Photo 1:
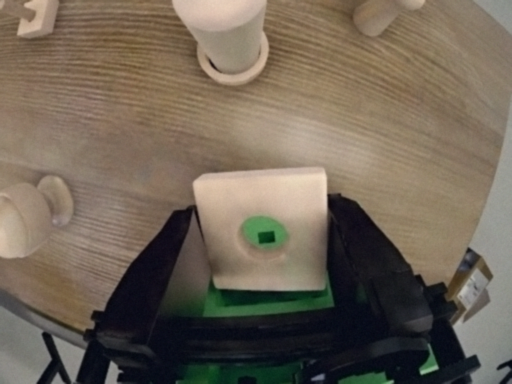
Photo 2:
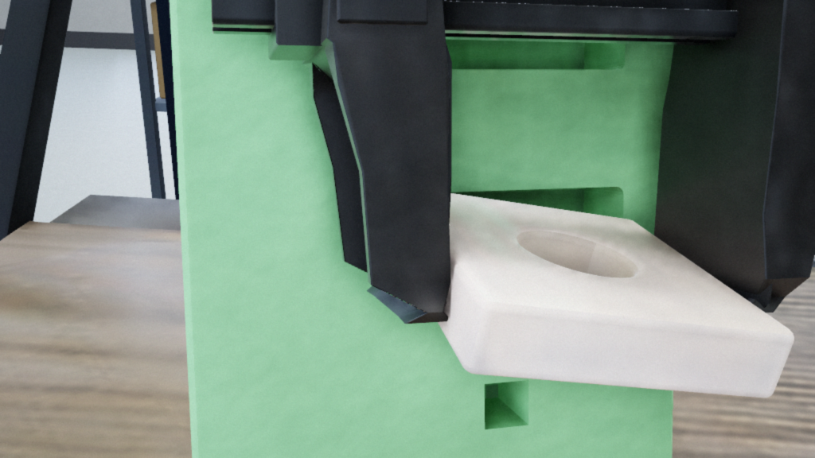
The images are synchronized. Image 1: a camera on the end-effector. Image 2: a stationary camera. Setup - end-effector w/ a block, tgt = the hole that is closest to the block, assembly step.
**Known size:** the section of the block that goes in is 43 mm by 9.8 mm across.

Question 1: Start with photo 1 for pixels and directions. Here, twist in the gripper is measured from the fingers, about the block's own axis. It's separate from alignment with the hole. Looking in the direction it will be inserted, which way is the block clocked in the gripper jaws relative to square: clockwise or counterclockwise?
Clockwise

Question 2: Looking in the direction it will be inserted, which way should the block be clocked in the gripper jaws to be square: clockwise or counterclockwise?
Counterclockwise

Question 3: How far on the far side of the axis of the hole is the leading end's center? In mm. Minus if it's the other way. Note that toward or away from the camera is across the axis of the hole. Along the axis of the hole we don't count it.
0.4

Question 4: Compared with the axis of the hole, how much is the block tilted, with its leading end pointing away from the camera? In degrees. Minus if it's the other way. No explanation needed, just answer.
-14

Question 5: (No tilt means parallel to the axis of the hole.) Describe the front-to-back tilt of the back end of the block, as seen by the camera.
Leaning away from the camera

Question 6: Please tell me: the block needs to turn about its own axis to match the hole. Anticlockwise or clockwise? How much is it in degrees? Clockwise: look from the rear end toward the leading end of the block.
Anticlockwise, 10 deg

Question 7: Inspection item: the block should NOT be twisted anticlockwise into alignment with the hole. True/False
False
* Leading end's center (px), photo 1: x=269, y=283
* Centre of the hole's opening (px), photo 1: x=270, y=291
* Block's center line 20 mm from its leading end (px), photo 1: x=264, y=239
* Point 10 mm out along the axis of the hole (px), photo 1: x=268, y=275
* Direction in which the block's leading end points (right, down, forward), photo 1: [0.12, 0.94, 0.31]
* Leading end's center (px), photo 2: x=514, y=228
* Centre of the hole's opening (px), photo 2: x=505, y=224
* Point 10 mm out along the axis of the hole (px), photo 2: x=527, y=230
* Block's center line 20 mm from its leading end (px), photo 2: x=562, y=275
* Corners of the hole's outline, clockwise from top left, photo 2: x=378, y=194, x=623, y=186, x=623, y=251, x=380, y=264
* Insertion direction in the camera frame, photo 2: [-0.23, -0.10, 0.97]
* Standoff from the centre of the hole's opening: 4.4 mm
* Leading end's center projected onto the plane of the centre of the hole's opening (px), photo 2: x=505, y=226
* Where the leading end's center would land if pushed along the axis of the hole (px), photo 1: x=270, y=290

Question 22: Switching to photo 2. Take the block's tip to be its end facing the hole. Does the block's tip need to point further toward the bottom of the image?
Yes

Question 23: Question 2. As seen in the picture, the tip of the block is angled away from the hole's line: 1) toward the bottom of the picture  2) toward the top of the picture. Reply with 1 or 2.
2

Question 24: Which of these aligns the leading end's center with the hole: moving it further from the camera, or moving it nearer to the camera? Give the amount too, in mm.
Nearer, 0.1 mm
